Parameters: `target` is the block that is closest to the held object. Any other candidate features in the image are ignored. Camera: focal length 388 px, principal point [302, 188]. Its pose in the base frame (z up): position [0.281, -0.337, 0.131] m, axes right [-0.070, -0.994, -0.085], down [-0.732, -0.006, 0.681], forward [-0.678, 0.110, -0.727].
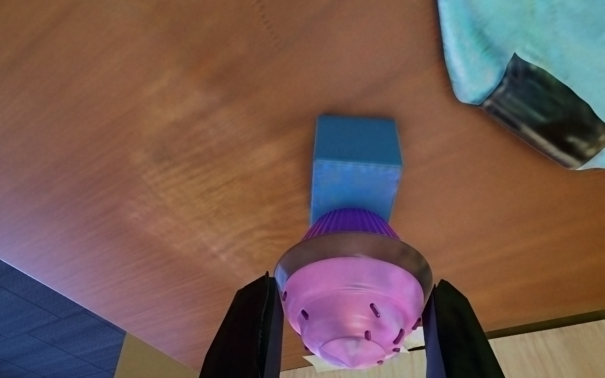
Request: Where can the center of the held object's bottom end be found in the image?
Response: [350, 232]

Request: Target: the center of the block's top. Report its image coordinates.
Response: [349, 222]

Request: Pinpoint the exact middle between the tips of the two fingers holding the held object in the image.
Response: [351, 295]

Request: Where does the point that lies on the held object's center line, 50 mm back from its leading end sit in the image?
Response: [352, 360]

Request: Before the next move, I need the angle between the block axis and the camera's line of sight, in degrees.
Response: 48°

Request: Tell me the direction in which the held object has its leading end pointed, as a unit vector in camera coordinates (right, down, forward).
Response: [0.08, -0.67, 0.74]

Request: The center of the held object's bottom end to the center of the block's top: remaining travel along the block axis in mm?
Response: 1.9 mm

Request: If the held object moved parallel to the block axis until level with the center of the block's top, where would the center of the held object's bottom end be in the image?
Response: [350, 228]

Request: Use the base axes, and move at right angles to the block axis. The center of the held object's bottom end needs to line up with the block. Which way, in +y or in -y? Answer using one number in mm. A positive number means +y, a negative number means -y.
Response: 0.4

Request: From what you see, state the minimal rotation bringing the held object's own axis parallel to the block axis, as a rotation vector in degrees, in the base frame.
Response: [0, -1, 0]

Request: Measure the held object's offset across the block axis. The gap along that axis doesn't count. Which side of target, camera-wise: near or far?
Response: Far.

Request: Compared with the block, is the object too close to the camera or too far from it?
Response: Too far

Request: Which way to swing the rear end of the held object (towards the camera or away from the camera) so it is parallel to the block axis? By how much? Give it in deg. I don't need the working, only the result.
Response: away, 1°

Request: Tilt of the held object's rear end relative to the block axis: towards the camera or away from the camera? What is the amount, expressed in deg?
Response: towards, 1°

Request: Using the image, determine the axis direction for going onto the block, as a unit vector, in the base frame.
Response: [0.00, 0.00, -1.00]

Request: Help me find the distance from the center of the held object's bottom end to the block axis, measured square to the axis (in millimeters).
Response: 3.9 mm
